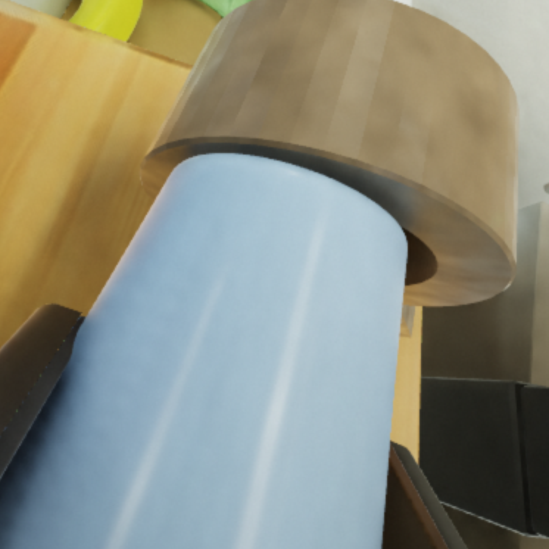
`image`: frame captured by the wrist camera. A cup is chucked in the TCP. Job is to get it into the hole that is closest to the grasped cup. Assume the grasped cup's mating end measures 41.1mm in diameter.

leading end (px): [288, 212]
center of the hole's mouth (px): [315, 242]
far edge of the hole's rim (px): [304, 271]
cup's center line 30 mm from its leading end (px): [215, 439]
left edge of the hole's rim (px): [202, 207]
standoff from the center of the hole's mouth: 0.1 cm
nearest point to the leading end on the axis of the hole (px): [314, 247]
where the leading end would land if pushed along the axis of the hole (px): [290, 206]
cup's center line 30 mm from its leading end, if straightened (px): [216, 440]

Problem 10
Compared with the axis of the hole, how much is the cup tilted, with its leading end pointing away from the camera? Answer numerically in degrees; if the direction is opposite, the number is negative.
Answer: -1

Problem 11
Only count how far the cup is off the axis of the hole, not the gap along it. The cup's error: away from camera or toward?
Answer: Toward the camera.

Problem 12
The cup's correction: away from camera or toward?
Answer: Away from the camera.
